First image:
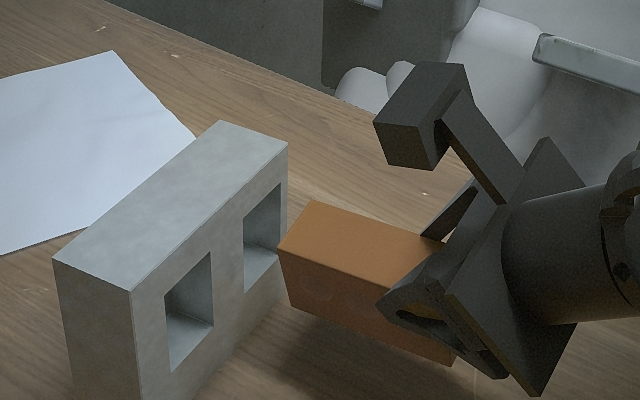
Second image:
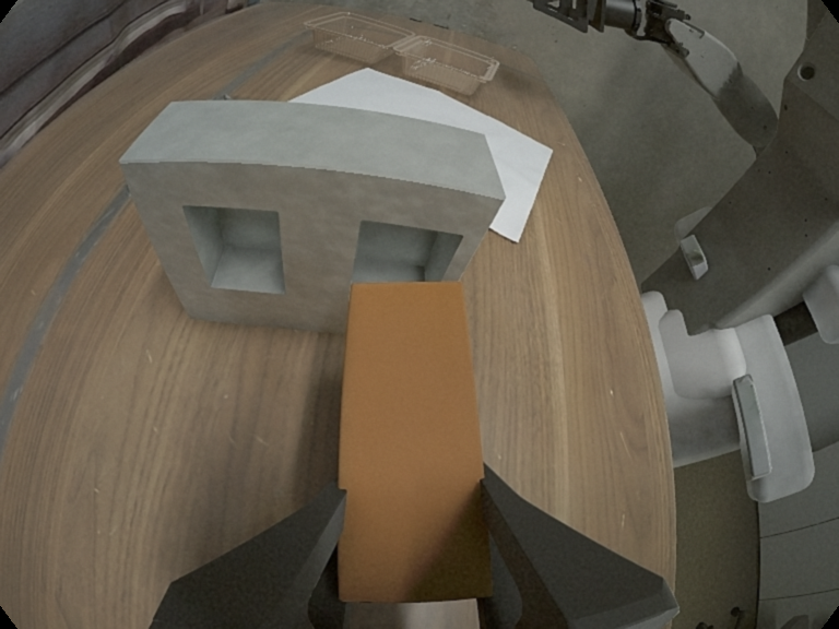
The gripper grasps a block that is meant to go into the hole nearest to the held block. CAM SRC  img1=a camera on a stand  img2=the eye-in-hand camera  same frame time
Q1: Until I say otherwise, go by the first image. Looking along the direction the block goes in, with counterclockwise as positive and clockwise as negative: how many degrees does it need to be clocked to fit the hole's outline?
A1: -14°
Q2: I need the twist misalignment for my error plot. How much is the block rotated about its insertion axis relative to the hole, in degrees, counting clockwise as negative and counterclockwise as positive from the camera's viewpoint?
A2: 14°
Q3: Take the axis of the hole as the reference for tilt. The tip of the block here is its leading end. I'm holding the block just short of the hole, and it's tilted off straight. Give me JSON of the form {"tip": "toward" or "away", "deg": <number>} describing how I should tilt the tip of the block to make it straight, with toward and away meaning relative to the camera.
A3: {"tip": "toward", "deg": 3}
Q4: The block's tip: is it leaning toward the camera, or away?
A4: away
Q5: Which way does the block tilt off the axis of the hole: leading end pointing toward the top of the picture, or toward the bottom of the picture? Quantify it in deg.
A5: Down, 1 degree
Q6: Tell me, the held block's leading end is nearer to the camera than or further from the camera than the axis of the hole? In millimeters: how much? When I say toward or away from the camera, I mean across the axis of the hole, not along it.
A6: Further, 6 mm
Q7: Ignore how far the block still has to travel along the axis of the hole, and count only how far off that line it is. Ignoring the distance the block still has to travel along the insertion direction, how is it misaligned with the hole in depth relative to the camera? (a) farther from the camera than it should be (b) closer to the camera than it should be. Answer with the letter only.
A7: a
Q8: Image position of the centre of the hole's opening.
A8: (262, 238)
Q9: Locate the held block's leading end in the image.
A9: (300, 253)
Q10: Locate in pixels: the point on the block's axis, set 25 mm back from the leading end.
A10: (339, 266)
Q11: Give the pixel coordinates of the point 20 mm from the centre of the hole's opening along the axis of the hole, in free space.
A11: (293, 249)
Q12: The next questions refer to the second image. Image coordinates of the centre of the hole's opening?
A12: (399, 271)
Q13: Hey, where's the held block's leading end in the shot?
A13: (407, 321)
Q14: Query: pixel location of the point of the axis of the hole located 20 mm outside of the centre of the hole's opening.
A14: (399, 310)
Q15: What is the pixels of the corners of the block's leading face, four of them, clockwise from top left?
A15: (350, 281), (462, 278), (449, 351), (367, 353)
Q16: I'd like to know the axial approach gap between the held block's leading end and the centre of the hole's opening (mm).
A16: 22 mm
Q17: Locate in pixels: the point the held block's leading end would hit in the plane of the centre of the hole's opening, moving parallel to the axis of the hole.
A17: (406, 278)
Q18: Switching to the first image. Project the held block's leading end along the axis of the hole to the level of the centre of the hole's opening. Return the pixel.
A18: (266, 240)
